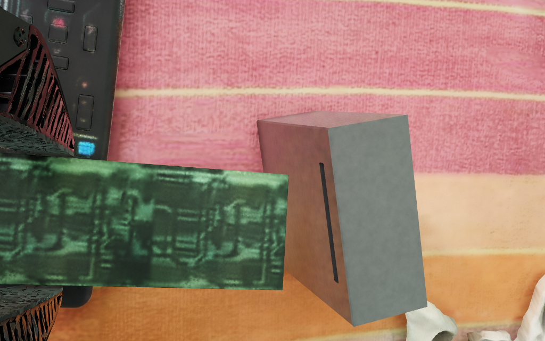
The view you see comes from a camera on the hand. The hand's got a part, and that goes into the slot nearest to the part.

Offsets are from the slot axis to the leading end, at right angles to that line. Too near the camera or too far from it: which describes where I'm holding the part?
Too far from it.

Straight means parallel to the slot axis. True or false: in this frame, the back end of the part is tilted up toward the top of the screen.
True

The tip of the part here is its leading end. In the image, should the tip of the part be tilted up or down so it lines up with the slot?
up

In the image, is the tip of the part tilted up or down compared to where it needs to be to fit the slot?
down
